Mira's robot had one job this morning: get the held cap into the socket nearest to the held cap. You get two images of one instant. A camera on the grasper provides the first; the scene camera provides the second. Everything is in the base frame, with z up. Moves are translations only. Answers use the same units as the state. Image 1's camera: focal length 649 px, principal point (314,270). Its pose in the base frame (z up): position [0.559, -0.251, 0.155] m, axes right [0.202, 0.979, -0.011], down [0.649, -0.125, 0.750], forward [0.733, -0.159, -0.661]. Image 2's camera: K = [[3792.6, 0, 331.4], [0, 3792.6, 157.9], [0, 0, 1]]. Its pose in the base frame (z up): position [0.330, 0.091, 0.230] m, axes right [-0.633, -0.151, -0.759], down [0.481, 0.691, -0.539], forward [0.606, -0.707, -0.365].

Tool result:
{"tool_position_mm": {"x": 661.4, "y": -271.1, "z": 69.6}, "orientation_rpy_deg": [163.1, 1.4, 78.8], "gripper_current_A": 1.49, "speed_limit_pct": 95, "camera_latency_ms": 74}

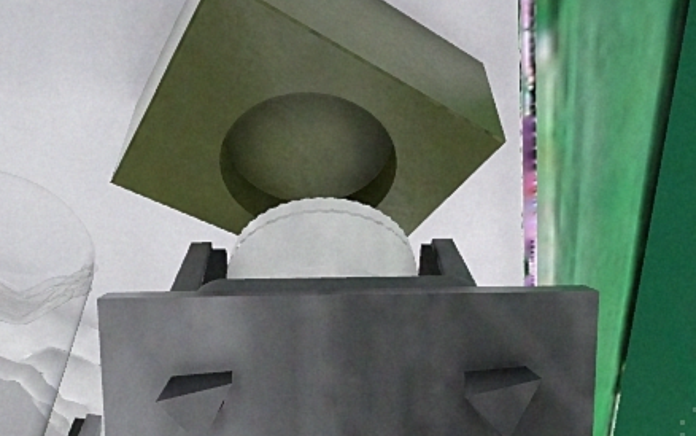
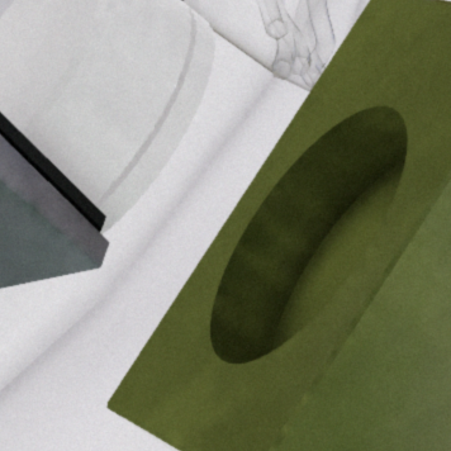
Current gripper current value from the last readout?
1.49 A
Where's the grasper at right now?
{"x": 661.4, "y": -271.1, "z": 69.6}
